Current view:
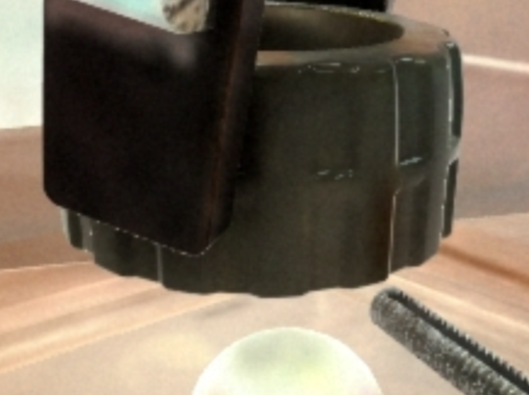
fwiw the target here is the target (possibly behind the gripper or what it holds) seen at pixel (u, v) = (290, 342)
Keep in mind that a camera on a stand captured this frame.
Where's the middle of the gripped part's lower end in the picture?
[262, 217]
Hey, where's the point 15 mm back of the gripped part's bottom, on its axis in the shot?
[261, 124]
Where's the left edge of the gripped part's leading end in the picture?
[68, 214]
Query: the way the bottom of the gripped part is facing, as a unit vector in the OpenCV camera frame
[-0.04, 0.88, 0.47]
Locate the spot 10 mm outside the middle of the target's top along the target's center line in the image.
[291, 291]
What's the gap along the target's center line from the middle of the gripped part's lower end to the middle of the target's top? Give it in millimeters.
22.8 mm
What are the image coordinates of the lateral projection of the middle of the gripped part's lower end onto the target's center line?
[293, 219]
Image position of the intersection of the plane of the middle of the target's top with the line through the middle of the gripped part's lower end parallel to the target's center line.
[261, 339]
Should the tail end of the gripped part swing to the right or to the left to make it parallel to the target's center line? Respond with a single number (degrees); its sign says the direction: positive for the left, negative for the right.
-1
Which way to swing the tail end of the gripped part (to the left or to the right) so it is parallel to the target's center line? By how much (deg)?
1° right
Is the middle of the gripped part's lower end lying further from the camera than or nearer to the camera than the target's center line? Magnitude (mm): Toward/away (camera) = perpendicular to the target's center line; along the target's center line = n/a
0.9 mm further
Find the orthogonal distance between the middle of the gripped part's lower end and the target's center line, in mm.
5.1
